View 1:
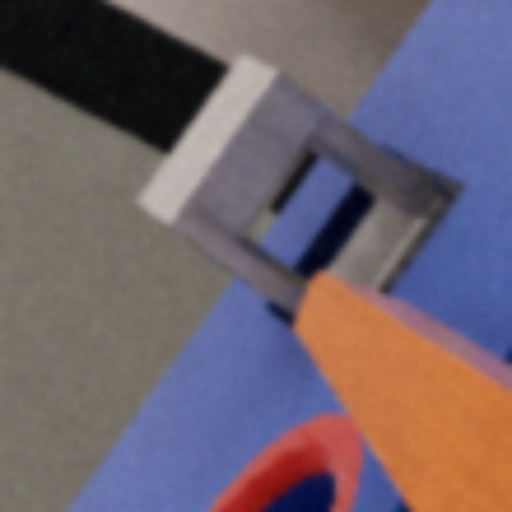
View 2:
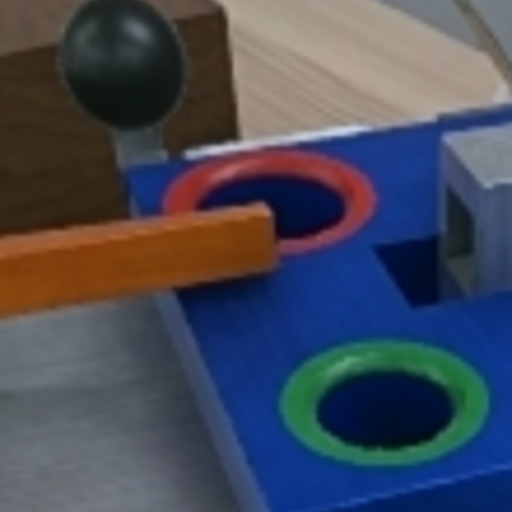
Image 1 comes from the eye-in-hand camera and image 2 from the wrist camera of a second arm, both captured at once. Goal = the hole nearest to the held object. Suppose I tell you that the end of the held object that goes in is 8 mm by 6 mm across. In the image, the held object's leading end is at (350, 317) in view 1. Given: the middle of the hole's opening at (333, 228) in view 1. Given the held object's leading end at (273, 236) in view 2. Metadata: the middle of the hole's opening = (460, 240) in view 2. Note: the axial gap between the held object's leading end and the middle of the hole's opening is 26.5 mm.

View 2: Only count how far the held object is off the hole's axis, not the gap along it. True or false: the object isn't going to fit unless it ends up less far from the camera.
True
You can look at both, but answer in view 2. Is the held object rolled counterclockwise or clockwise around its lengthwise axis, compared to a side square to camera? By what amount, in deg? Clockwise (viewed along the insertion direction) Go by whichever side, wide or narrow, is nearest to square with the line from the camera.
Hard to tell from this view: somewhere between 36 deg clockwise and 0 deg. A closer look or another angle would help.
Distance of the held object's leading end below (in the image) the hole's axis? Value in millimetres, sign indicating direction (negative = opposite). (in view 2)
-4.8
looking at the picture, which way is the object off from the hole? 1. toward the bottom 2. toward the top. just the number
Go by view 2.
2
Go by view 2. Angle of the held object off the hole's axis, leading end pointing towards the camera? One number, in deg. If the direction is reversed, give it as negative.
-1
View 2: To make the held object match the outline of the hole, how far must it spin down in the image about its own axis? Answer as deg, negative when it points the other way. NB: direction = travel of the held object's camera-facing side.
14
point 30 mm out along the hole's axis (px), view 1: (429, 291)
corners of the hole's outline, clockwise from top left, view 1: (314, 142), (419, 219), (351, 314), (246, 238)
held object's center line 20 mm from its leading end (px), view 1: (422, 365)
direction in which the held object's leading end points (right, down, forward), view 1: [-0.21, -0.17, 0.96]
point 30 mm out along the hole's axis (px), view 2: (260, 275)
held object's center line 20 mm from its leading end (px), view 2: (132, 260)
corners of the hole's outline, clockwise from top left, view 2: (448, 186), (473, 219), (471, 292), (447, 259)
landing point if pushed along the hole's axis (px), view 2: (448, 206)
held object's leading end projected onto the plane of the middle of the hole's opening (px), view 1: (273, 259)
